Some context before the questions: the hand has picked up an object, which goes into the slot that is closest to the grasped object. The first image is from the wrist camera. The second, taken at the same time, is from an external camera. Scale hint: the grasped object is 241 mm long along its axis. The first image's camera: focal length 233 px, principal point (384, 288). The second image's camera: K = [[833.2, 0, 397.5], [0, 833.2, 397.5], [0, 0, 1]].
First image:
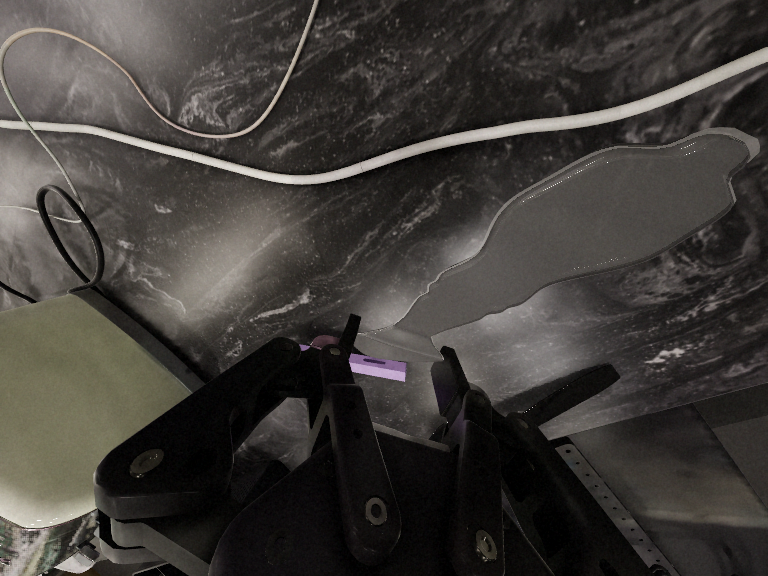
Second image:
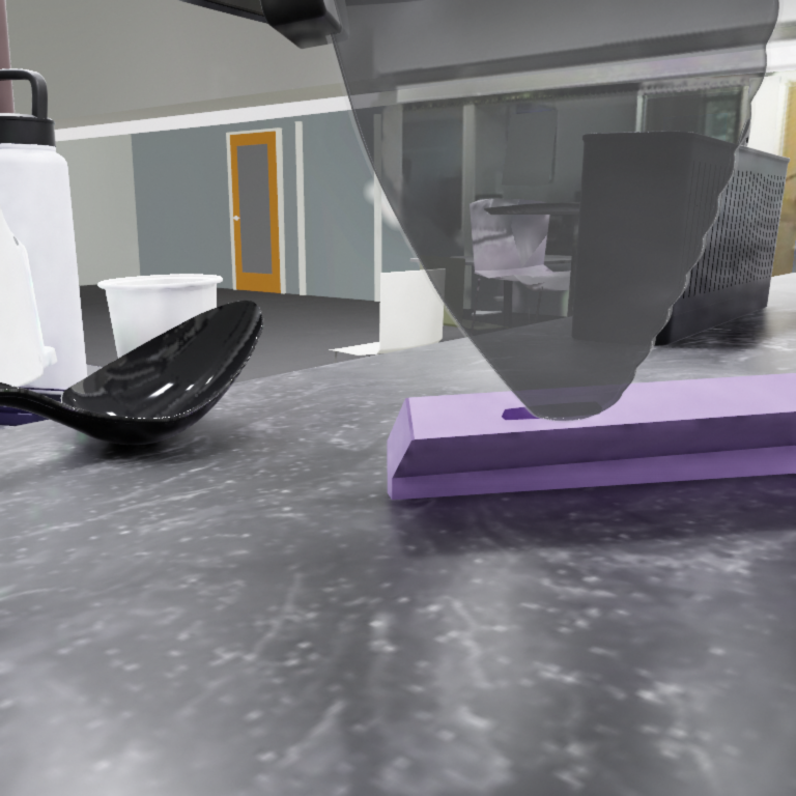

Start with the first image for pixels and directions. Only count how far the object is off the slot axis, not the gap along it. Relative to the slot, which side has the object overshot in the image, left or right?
Left
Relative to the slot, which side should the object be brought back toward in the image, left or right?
Right
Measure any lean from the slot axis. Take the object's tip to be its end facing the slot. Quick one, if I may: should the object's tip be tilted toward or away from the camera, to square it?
Toward
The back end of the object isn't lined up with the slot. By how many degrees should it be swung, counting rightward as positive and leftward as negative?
-11°
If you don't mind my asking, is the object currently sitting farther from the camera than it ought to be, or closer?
farther
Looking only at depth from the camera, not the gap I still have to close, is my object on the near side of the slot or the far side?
It's on the far side.
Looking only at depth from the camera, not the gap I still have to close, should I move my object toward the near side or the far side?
Toward the near side.
